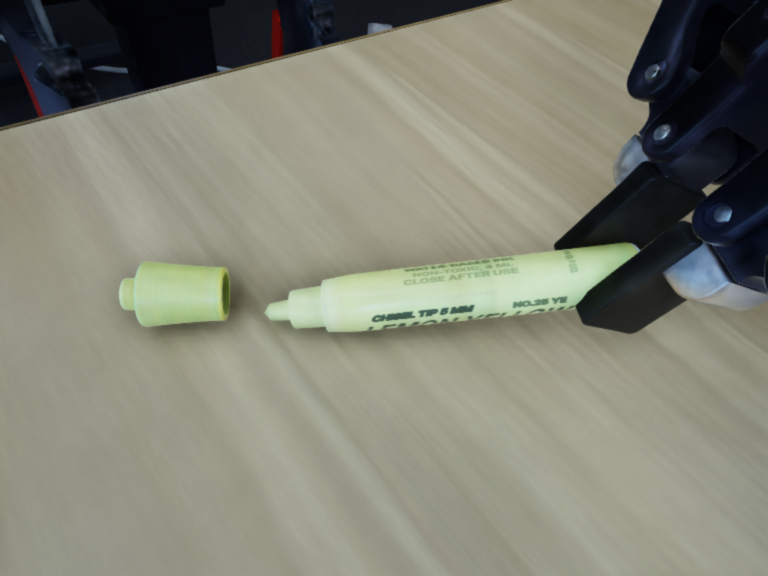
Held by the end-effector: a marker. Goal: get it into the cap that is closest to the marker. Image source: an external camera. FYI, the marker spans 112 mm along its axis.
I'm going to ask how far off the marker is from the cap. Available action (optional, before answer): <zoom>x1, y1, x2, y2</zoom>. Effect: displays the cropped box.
<zoom>140, 230, 340, 430</zoom>
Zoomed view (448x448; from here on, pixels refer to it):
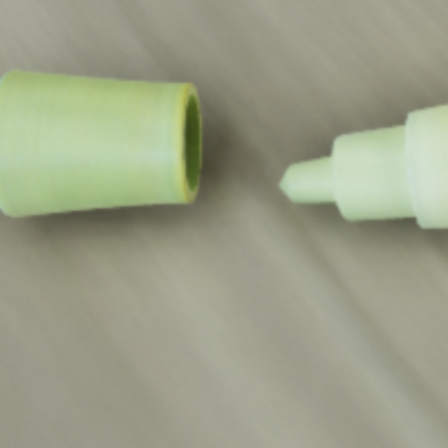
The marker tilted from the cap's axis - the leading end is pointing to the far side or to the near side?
Far side
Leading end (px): (278, 185)
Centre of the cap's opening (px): (192, 142)
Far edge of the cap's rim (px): (200, 143)
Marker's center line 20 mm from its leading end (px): (423, 169)
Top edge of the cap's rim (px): (192, 94)
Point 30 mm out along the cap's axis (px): (422, 141)
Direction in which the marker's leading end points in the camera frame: [-0.99, 0.11, 0.03]
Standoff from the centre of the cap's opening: 10.7 mm
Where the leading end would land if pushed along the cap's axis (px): (197, 186)
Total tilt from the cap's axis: 13°
